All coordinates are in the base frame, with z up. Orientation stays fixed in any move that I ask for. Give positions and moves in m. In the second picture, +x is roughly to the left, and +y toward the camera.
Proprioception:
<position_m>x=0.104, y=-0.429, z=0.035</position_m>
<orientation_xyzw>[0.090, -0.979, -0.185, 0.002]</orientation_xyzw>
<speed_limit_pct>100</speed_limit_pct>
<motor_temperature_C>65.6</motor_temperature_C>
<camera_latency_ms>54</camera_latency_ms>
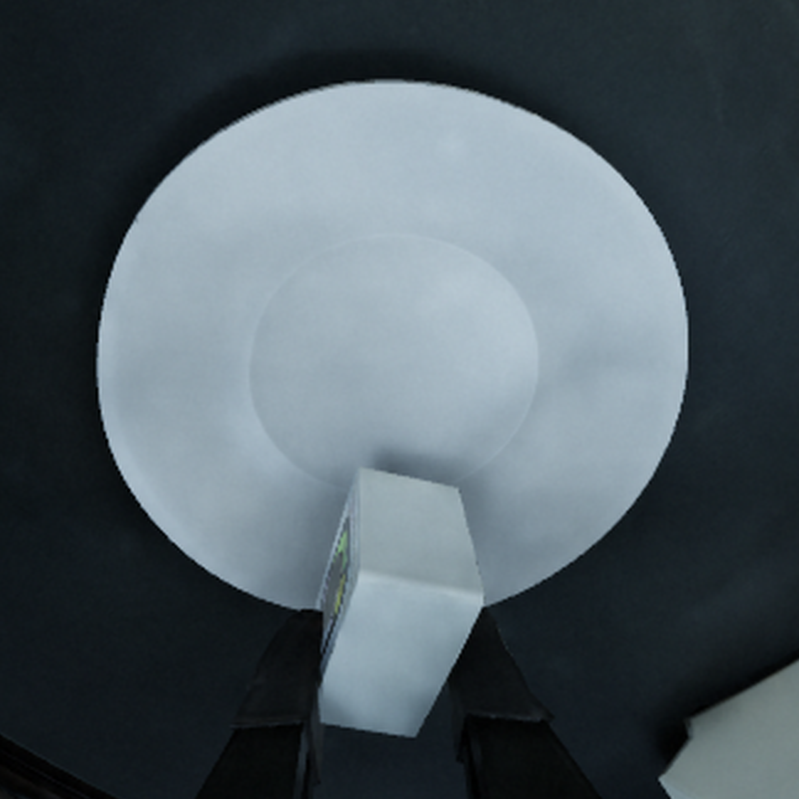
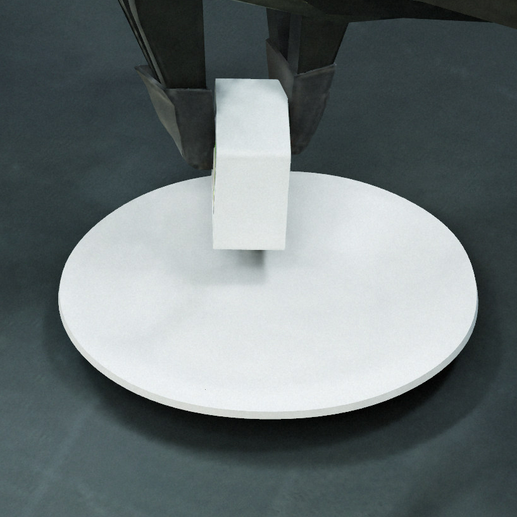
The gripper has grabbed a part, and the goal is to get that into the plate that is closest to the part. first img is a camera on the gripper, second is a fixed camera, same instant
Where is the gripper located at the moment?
x=0.104, y=-0.429, z=0.035

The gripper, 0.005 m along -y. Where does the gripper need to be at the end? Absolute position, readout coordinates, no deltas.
x=0.104, y=-0.434, z=0.035
